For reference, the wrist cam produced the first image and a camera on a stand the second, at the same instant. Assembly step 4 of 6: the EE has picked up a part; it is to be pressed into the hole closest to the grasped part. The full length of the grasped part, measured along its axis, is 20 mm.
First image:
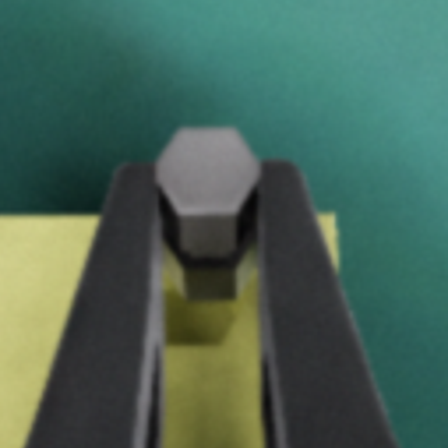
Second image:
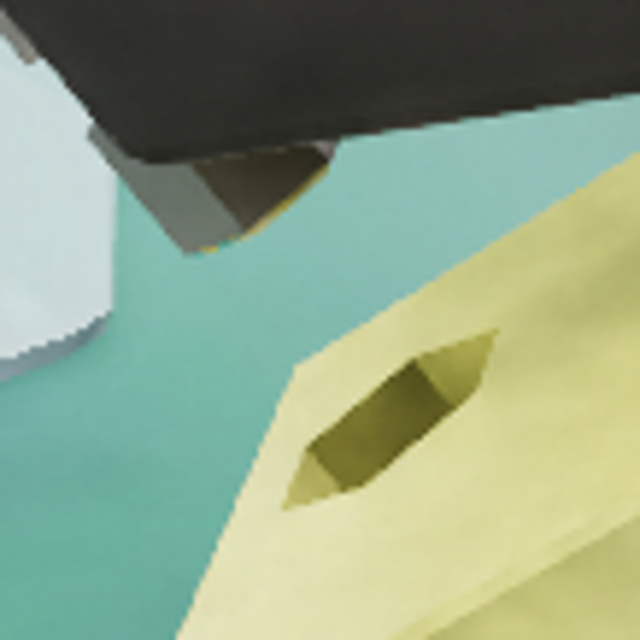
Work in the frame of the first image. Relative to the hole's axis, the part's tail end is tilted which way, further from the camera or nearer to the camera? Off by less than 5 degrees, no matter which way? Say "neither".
neither
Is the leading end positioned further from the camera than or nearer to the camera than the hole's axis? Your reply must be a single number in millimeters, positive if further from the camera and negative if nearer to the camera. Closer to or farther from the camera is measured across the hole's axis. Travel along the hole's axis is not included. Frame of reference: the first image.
-1.7
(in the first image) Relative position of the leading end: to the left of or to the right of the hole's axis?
Right
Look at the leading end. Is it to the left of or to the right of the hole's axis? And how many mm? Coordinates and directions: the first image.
2.2 mm right
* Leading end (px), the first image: (210, 264)
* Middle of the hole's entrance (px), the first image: (190, 295)
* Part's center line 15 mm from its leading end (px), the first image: (208, 193)
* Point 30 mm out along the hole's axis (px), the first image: (184, 160)
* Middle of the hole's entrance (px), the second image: (388, 420)
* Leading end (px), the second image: (275, 197)
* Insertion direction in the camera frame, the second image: [0.60, 0.76, 0.24]
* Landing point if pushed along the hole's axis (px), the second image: (423, 381)
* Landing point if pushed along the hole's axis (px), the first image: (210, 308)
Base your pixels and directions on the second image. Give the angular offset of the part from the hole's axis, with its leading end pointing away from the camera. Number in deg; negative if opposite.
0.4
